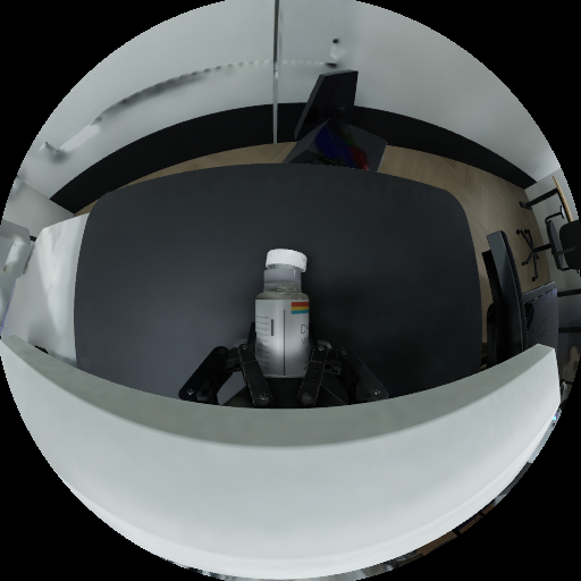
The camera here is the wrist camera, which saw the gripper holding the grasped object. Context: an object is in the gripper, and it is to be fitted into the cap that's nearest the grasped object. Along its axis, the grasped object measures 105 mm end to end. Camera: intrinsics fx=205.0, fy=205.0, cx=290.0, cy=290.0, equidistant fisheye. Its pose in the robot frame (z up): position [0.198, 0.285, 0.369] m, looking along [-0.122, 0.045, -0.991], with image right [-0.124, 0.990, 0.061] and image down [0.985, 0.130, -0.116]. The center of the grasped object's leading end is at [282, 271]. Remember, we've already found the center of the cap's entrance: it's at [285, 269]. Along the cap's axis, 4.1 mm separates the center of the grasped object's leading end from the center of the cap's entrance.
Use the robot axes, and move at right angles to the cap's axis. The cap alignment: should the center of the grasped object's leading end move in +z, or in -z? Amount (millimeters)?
Unclear from this view: probably between 13.0 mm -z and 8.0 mm +z. A closer look or another angle would help.
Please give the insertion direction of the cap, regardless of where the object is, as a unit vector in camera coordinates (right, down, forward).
[0.12, -0.98, 0.12]
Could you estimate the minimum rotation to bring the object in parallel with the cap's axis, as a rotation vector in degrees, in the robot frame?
[0, -5, -7]
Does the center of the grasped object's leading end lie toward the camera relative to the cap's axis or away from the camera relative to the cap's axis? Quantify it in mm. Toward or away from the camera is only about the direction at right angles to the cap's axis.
Unclear from this view: somewhere between 15.0 mm toward and 6.0 mm away. A closer look or another angle would help.
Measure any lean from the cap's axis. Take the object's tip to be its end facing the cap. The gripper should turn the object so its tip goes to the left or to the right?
So the tip goes to the right.
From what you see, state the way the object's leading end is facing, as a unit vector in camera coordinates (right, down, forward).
[0.01, -1.00, 0.04]
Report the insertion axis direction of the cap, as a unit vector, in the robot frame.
[-1.00, 0.00, 0.00]
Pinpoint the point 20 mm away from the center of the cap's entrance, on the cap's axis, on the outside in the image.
[282, 289]
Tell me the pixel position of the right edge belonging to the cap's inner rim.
[303, 271]
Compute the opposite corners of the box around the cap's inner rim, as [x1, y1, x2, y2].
[268, 264, 303, 273]
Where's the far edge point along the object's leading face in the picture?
[282, 273]
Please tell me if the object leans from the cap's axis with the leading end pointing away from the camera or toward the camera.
Toward
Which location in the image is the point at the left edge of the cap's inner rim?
[267, 266]
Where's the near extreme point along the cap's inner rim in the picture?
[286, 264]
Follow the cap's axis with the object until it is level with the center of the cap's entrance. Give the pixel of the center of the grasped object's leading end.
[283, 267]
